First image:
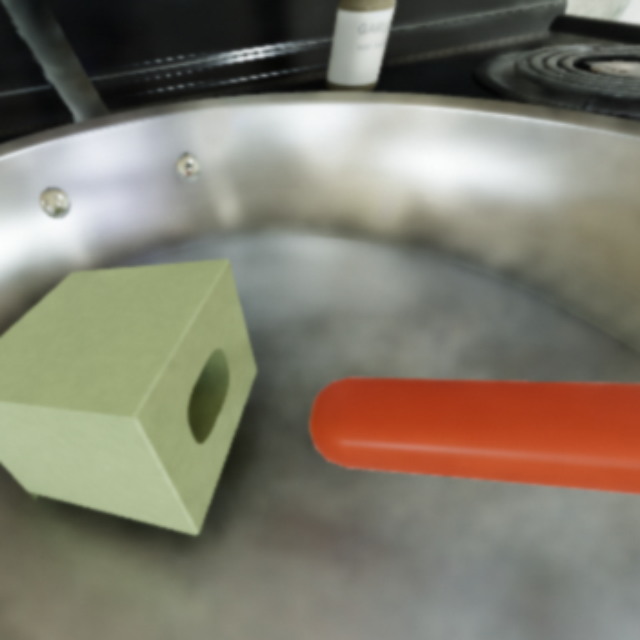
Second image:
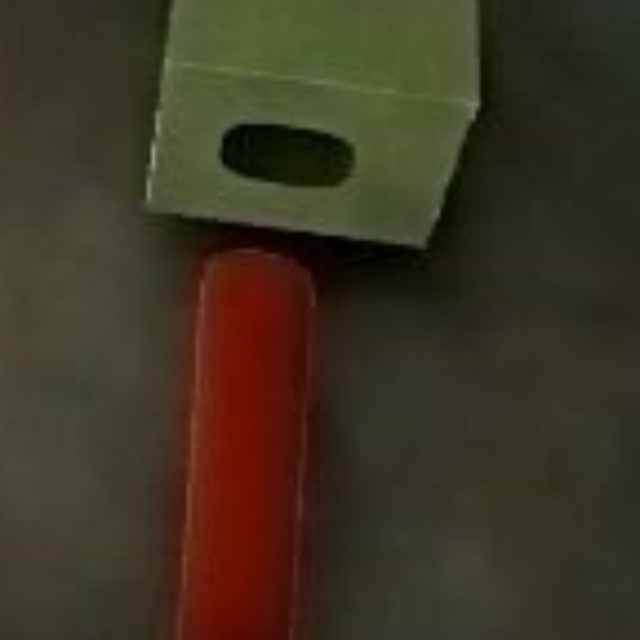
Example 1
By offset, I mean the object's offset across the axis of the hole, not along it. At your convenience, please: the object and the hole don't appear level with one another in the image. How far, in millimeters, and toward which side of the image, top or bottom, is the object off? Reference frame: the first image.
Toward the bottom, 3 mm

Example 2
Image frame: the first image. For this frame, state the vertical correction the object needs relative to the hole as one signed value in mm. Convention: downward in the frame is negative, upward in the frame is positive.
+3 mm

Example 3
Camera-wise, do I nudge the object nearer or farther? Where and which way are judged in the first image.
farther

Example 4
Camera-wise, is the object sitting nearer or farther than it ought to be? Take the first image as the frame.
nearer

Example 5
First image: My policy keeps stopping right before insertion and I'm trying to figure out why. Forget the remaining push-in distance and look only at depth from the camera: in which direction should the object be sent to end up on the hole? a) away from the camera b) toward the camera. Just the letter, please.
a

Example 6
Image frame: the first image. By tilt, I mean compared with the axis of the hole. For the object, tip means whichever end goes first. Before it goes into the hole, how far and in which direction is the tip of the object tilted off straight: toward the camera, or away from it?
2° away from the camera

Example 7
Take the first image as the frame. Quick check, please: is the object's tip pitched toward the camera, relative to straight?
No

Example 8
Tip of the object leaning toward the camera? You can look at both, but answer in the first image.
No

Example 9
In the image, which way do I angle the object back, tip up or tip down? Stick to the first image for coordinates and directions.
Tip up

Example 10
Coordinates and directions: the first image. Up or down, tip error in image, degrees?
Down 2°

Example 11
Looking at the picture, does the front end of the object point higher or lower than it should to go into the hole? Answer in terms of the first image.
lower
